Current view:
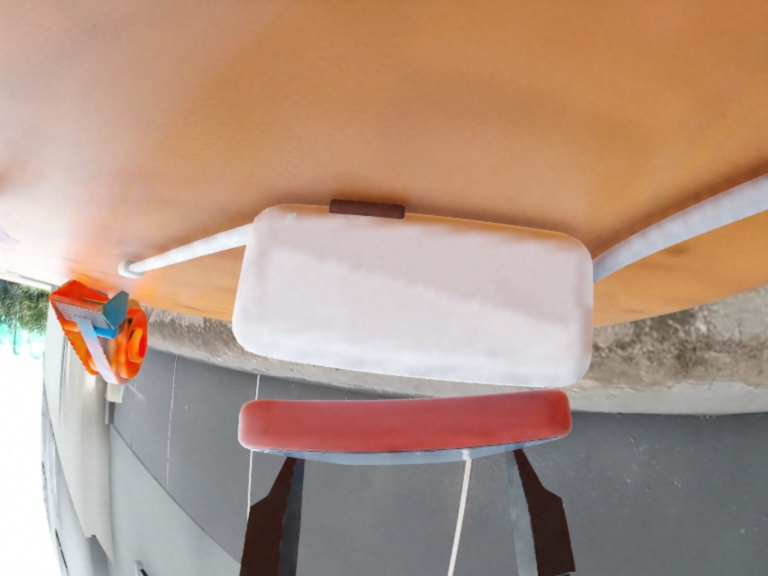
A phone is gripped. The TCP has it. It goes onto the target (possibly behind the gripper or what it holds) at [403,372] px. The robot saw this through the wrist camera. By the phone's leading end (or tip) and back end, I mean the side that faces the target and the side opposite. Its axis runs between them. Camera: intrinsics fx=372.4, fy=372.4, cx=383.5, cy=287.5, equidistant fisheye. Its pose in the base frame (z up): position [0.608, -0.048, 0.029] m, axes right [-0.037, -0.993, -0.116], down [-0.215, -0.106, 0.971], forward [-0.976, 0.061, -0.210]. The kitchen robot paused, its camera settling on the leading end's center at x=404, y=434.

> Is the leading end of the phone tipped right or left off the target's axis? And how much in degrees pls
8° left

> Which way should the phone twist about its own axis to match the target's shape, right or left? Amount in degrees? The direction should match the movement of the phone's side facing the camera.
1° right

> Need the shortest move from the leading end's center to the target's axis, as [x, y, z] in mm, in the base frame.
[21.9, 3.5, 0.0]

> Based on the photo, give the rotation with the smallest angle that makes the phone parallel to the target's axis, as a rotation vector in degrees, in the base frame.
[-8, -16, 0]

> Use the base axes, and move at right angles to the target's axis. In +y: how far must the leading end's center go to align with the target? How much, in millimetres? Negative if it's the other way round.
3.5

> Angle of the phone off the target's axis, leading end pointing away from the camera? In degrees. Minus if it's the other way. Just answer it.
16

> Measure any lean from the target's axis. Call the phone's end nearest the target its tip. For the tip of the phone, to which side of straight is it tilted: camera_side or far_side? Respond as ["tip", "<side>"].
["tip", "far_side"]

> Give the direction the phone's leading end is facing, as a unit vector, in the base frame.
[-0.27, 0.14, -0.95]

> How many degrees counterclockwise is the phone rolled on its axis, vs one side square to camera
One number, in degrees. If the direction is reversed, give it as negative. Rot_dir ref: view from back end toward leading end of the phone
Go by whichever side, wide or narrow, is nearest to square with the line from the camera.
0
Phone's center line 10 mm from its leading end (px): x=404, y=458
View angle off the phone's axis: 85°
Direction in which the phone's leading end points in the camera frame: [-0.02, -0.88, 0.47]
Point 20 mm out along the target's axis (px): x=397, y=427
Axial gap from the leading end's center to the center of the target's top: 26.5 mm
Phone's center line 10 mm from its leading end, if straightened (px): x=401, y=457
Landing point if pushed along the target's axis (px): x=411, y=373
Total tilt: 18°
